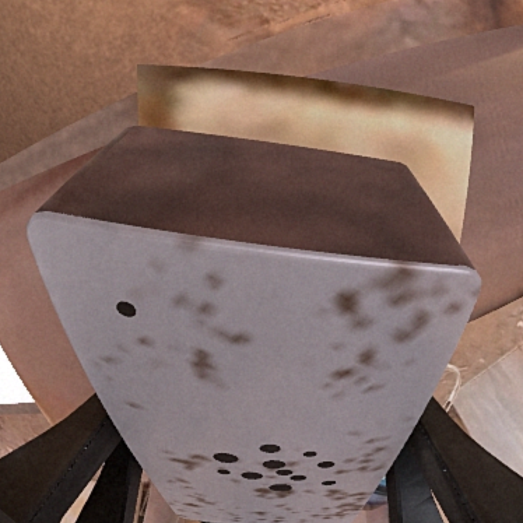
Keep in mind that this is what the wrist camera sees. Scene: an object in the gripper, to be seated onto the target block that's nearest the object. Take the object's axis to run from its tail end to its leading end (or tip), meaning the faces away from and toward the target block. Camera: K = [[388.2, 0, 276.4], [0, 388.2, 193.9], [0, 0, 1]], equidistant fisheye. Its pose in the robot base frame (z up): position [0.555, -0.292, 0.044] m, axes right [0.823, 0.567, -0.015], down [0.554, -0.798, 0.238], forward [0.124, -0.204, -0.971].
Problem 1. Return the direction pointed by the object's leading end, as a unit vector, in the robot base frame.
[-0.13, 0.19, -0.97]
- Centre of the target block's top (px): (303, 301)
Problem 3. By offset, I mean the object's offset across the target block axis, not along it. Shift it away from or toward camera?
Toward
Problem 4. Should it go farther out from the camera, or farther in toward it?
Farther in toward the camera, 7 mm.
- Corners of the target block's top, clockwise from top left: (136, 69), (475, 78), (412, 438), (176, 438)
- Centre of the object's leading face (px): (265, 350)
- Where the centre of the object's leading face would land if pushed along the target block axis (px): (267, 319)
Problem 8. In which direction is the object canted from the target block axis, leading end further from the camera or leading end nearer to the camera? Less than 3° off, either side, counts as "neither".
Nearer
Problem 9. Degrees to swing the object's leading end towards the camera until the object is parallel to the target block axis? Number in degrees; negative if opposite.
-13.4
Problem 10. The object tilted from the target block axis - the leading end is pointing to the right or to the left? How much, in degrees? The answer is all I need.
Right, 0.3°
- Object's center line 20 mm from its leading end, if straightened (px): (262, 398)
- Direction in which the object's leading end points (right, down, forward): [0.02, -0.46, 0.89]
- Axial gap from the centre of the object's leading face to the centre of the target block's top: 17 mm
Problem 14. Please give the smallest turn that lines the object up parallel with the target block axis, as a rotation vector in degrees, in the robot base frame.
[-11, -8, 0]
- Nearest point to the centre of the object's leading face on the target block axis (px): (306, 330)
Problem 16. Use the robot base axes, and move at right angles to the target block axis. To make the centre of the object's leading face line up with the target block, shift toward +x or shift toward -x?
+x
